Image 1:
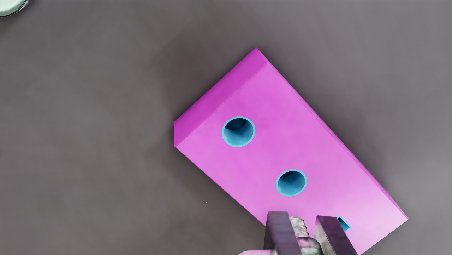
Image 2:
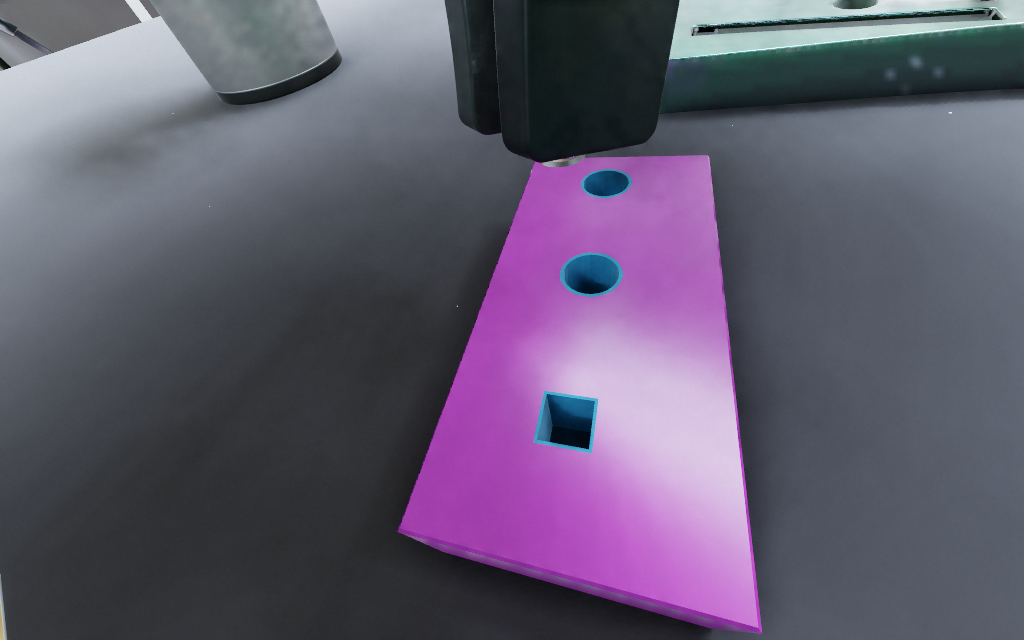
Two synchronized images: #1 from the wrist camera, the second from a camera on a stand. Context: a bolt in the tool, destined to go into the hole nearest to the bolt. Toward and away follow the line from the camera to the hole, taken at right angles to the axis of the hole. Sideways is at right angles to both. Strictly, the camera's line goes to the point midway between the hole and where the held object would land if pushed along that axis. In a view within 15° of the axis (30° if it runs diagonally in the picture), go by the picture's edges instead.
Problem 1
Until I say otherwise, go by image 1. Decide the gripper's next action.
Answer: Swing the bolt's back end 3° right and 6° away from the camera, pivoting on its leading end. Shift the bolt 5.6 mm right. Then push it straight in.
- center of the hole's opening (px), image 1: (291, 183)
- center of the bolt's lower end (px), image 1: (294, 225)
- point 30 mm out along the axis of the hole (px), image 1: (312, 227)
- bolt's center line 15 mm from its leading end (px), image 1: (302, 250)
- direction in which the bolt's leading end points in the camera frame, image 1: [-0.04, -0.36, 0.93]
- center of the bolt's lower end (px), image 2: (561, 156)
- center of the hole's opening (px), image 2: (590, 273)
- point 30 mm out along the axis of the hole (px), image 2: (591, 135)
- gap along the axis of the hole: 25.5 mm
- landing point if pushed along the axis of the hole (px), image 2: (568, 265)
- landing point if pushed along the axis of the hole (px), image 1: (278, 187)
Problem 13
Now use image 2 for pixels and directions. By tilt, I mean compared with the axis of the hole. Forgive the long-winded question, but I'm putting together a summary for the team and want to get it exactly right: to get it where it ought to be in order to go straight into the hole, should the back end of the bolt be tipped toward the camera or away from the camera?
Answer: Toward
